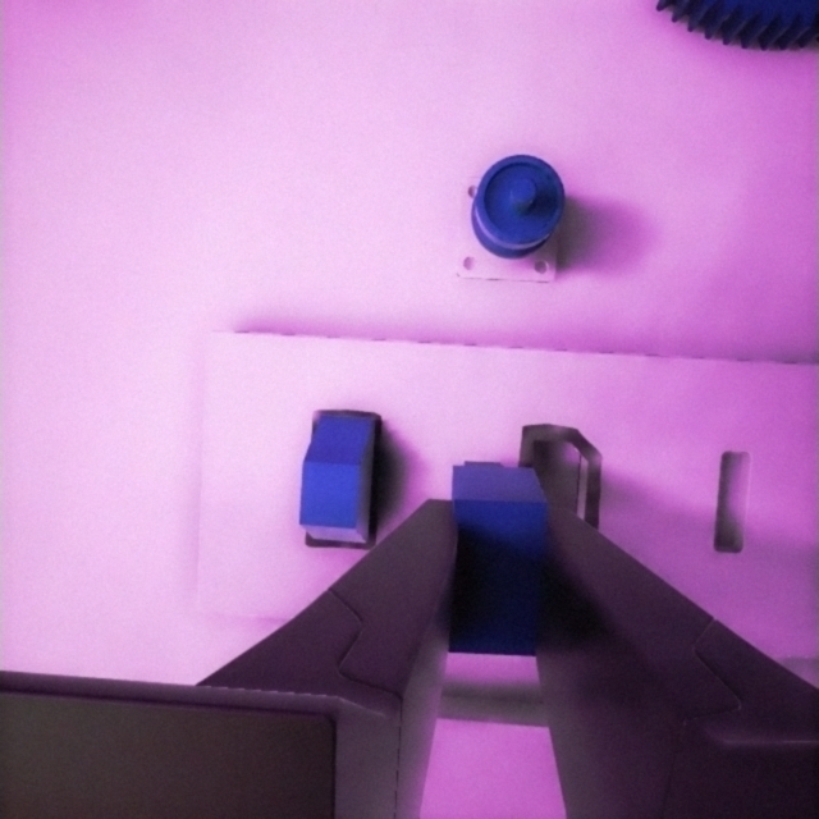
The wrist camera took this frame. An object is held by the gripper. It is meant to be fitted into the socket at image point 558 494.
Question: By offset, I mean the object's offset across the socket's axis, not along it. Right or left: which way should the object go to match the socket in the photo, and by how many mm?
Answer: Right, 12 mm
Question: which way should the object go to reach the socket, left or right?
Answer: right
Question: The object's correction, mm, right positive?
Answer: 12 mm
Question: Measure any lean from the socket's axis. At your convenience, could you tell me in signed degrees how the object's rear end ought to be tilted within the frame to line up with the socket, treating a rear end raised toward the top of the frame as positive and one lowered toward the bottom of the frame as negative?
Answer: +7°
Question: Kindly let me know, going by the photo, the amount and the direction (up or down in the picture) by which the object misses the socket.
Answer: Down, 1 mm
